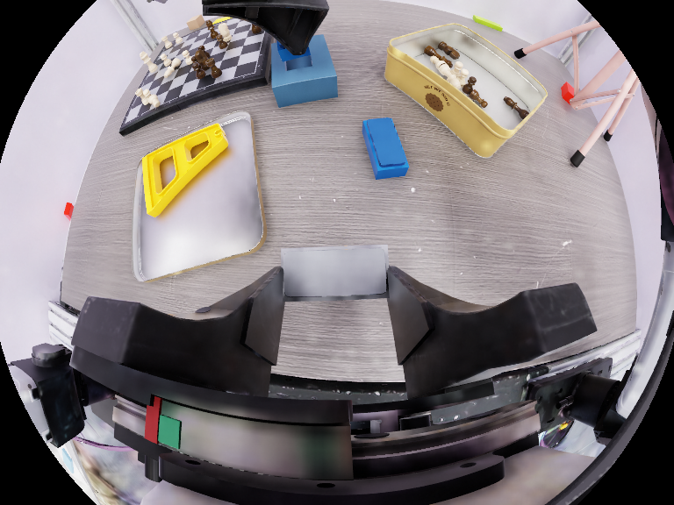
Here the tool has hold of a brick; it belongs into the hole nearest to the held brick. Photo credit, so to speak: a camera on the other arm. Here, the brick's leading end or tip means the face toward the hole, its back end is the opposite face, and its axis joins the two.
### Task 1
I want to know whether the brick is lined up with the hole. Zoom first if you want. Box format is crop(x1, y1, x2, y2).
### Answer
crop(230, 0, 330, 100)
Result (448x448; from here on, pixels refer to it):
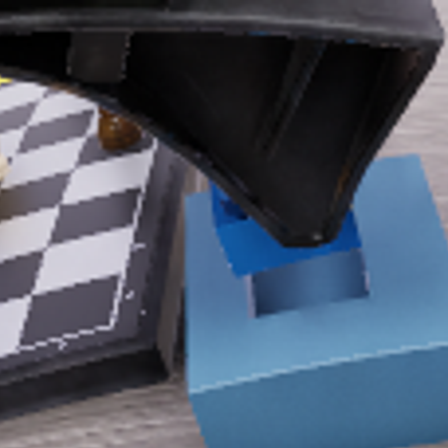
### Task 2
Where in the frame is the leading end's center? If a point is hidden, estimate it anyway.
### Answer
(285, 189)
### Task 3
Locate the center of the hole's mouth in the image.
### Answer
(301, 248)
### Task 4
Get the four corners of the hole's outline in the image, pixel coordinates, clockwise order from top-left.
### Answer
(240, 209), (348, 188), (372, 296), (248, 319)
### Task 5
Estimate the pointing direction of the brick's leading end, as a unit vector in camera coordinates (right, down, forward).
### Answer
[0.07, -0.02, 1.00]
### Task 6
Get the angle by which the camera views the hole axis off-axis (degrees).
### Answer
58
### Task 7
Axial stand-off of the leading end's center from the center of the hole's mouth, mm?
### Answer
29.2 mm
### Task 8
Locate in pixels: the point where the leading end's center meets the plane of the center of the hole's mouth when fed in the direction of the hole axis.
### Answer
(302, 270)
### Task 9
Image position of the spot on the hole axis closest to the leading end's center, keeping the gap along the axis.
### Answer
(285, 168)
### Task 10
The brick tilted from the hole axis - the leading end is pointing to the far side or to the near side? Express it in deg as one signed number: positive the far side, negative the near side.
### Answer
10
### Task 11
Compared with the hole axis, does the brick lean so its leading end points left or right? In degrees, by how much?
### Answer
4 degrees right
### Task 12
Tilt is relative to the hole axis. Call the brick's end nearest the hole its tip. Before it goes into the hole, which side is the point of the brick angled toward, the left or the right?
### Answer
It's angled toward the right.
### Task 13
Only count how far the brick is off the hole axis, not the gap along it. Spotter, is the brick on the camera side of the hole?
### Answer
Yes
